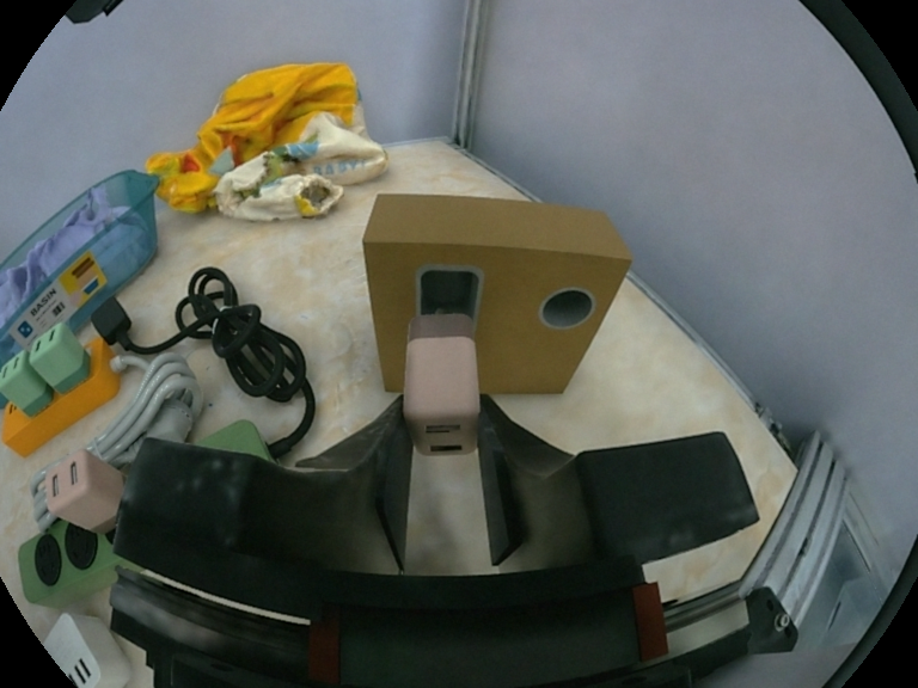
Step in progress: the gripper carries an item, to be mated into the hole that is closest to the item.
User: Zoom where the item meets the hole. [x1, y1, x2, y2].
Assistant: [270, 210, 550, 490]
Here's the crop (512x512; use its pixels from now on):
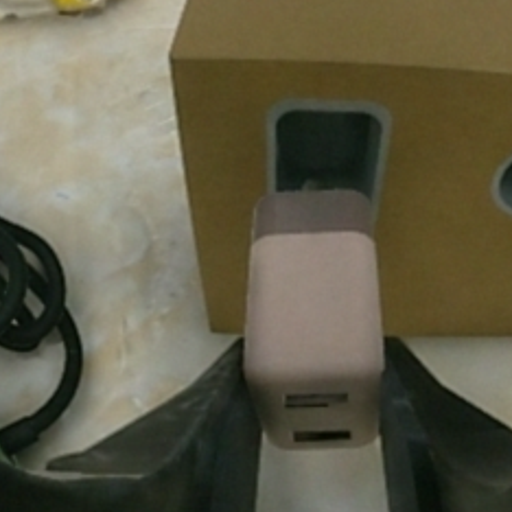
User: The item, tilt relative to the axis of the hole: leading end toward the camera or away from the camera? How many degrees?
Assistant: 0 deg
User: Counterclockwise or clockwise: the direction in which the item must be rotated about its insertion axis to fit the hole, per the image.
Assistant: clockwise
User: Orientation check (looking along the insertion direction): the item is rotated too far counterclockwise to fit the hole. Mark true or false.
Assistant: True
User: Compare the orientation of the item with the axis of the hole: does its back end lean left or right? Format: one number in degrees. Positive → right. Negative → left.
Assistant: 0
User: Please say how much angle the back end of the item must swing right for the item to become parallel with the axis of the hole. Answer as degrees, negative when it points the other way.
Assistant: 0
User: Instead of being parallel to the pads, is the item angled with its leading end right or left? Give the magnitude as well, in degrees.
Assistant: 0 deg
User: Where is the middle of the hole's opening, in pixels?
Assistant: [325, 172]
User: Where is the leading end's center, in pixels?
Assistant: [316, 197]
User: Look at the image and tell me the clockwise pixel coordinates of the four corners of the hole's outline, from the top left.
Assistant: [275, 109], [385, 113], [367, 225], [275, 222]
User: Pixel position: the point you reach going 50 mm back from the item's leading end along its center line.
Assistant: [317, 368]
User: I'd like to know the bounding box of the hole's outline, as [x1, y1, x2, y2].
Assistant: [275, 109, 385, 225]
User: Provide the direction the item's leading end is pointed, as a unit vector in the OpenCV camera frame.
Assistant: [-0.04, -0.78, 0.63]
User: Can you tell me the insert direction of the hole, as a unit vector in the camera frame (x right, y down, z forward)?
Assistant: [-0.03, -0.77, 0.63]
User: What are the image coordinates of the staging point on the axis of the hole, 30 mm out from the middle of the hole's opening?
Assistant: [326, 260]
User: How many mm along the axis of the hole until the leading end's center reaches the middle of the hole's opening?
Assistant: 8.2 mm
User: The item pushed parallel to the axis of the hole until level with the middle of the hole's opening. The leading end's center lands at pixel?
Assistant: [316, 175]
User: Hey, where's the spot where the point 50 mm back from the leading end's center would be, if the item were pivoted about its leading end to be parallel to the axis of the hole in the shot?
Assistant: [316, 368]
